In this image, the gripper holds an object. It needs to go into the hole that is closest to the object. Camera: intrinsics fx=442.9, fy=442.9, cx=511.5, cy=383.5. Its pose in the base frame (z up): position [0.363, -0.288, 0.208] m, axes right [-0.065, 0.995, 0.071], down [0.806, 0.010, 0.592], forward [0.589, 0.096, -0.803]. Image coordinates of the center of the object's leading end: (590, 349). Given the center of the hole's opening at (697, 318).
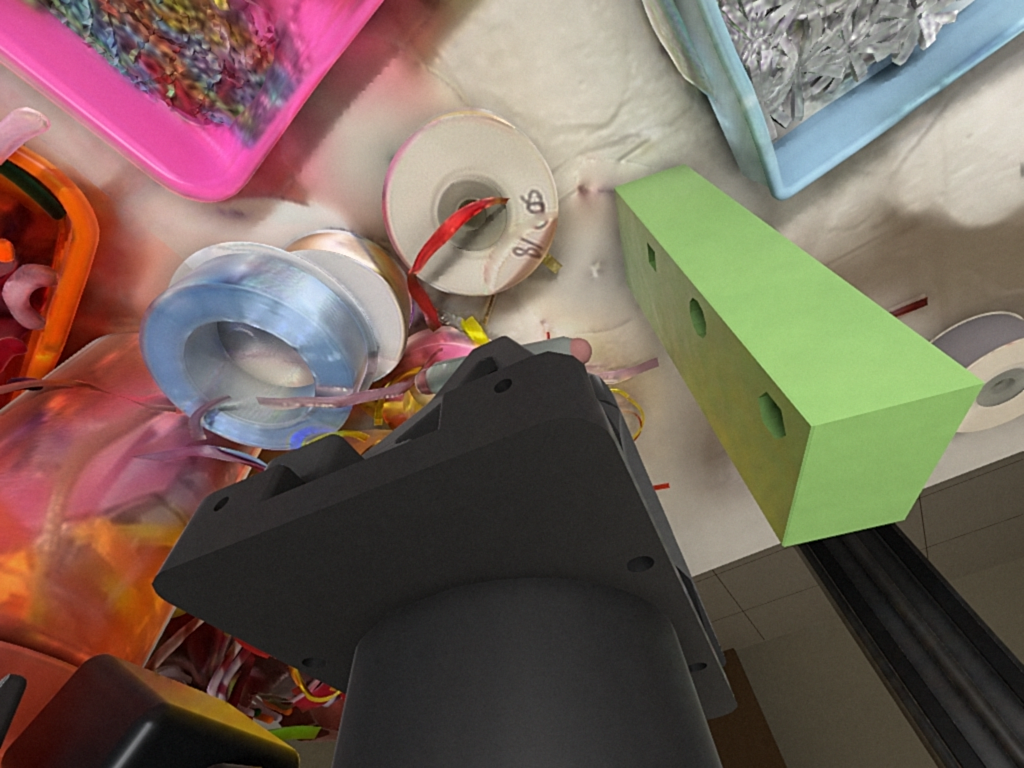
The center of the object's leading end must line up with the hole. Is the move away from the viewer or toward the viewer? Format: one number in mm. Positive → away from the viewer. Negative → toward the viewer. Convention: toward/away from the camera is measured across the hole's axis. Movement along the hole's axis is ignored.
-4
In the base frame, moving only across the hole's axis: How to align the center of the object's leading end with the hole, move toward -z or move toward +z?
+z
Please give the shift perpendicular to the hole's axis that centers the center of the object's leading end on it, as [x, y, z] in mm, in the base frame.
[-2.1, -0.8, 3.1]
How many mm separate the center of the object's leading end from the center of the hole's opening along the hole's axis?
33 mm
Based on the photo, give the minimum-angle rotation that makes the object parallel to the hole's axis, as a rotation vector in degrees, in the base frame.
[-19, -7, -8]
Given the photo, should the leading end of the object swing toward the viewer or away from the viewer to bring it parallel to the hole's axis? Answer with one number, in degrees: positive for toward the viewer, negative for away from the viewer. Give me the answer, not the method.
-22
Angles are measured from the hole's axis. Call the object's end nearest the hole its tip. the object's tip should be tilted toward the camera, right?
no
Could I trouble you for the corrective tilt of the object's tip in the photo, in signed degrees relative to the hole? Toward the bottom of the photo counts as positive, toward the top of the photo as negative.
-5°
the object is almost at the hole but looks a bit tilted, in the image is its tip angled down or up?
its tip is angled down.
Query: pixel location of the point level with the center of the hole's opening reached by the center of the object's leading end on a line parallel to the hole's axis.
(693, 319)
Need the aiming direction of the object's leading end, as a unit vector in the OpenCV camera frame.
[0.87, -0.15, -0.47]
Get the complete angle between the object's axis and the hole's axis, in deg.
22
